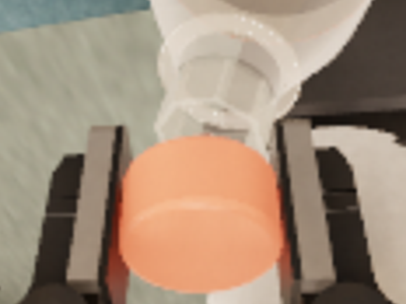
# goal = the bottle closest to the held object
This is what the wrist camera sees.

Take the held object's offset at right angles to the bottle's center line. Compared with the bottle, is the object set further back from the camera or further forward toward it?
Further forward
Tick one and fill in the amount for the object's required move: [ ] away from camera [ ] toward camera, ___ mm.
Away from camera, 3.8 mm
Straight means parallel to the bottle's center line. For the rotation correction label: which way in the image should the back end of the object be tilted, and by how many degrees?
Left, 14°
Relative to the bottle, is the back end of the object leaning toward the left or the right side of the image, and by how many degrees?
Toward the right side, 14 degrees
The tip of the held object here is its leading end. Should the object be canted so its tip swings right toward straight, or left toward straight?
Right
